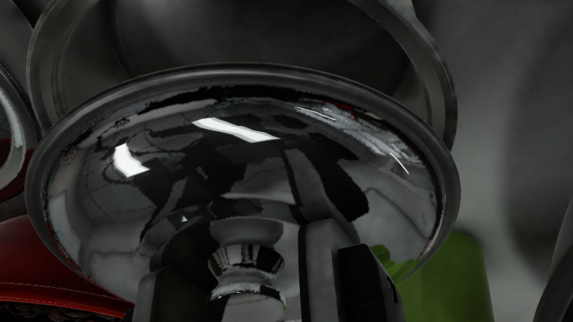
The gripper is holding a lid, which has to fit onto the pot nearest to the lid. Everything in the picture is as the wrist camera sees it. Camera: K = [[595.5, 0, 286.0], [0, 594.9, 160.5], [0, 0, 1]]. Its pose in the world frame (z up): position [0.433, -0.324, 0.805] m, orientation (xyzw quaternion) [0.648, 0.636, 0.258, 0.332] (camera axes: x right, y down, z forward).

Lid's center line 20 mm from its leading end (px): (245,299)
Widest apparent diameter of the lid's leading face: 431 px
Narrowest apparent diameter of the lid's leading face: 253 px

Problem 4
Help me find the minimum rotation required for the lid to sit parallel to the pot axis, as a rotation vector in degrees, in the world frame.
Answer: [6, -1, 0]

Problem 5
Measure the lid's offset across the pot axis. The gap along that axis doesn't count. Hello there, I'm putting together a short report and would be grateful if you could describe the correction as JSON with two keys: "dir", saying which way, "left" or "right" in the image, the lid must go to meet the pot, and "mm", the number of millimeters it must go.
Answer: {"dir": "left", "mm": 4.9}

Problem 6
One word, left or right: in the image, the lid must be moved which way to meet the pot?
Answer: left
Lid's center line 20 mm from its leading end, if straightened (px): (234,298)

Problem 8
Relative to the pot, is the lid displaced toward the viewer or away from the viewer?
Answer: Away from the viewer

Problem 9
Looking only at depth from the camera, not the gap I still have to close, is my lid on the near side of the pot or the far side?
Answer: It's on the far side.
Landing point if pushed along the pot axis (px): (257,152)

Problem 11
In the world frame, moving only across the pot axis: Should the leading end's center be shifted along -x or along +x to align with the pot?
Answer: -x
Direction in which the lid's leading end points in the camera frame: [-0.02, -0.77, 0.64]
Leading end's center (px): (247,219)

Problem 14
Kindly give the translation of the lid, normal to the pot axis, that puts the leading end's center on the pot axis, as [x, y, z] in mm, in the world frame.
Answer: [-6.9, -3.5, 0.0]

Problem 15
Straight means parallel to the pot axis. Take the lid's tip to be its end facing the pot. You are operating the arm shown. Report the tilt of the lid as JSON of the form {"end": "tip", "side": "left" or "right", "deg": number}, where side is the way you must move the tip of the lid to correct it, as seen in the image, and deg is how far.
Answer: {"end": "tip", "side": "right", "deg": 6.4}
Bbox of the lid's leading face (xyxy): [28, 59, 457, 311]
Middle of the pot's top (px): (240,133)
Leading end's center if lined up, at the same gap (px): (228,200)

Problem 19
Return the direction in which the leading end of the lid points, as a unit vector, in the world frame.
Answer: [-0.01, -0.11, -0.99]
